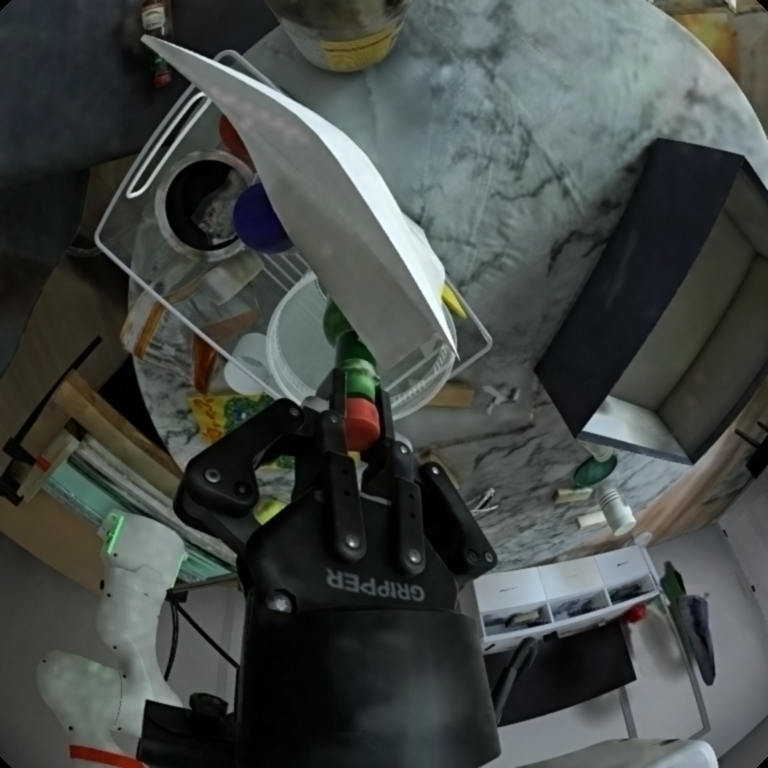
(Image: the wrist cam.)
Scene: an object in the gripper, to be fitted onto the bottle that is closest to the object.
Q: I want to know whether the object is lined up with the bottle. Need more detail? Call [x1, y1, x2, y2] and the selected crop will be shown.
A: [300, 350, 400, 450]
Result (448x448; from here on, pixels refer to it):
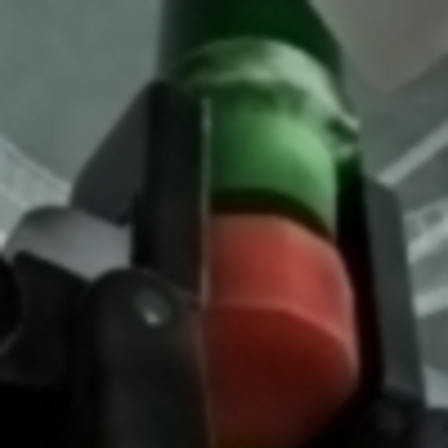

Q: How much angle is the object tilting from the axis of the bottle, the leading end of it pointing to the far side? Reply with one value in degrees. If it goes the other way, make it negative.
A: 0

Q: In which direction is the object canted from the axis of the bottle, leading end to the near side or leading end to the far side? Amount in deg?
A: 0 degrees

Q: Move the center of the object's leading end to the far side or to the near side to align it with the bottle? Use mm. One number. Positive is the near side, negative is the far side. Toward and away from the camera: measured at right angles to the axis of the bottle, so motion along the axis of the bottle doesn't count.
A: 1.6
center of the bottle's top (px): x=246, y=256
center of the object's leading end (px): x=244, y=292
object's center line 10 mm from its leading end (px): x=245, y=355
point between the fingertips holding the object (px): x=234, y=187
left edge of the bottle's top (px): x=155, y=256
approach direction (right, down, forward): [-0.06, -0.61, 0.79]
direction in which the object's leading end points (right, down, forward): [-0.07, -0.61, 0.79]
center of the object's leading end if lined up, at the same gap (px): x=246, y=281
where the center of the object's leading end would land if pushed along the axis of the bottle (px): x=244, y=267
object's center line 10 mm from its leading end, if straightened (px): x=244, y=354
